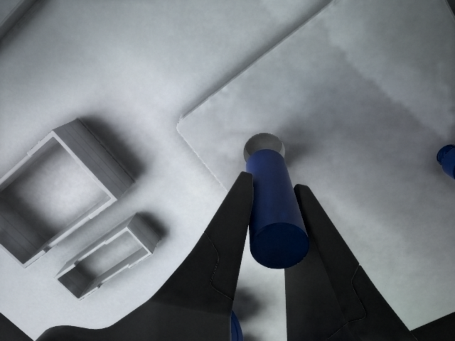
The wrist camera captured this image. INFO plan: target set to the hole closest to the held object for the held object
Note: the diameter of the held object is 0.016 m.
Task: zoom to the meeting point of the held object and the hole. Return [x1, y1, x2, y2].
[150, 90, 340, 280]
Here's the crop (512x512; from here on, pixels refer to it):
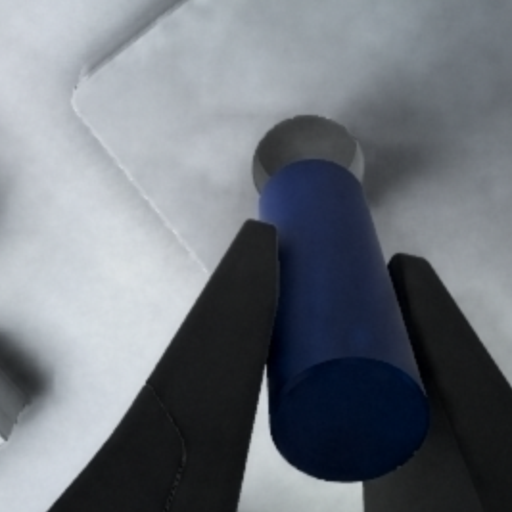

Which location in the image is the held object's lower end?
(311, 207)

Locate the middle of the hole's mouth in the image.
(307, 169)

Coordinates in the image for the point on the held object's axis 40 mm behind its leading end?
(340, 370)

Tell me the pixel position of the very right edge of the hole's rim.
(363, 164)

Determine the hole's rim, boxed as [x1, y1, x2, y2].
[253, 115, 362, 220]

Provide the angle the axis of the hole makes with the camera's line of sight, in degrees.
18.2°

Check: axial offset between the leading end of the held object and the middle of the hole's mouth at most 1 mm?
no

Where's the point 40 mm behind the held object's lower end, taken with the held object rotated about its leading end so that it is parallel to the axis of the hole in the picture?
(321, 338)

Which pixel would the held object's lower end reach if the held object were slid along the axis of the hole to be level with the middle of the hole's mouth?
(310, 193)

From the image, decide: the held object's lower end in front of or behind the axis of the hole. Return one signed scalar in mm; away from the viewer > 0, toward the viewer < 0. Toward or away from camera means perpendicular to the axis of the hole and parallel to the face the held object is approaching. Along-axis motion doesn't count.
+4.0

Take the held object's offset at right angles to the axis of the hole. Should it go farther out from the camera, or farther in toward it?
Farther in toward the camera, 4.0 mm.

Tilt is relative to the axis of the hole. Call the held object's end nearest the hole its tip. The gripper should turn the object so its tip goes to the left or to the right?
So the tip goes to the right.

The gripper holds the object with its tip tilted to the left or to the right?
The tip is tilted to the left.

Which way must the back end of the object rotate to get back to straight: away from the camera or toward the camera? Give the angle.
Toward the camera, 6.0°

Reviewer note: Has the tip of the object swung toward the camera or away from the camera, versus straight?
The tip has swung 6.0° toward the camera.

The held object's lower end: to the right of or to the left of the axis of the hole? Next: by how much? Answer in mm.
right, 0.2 mm
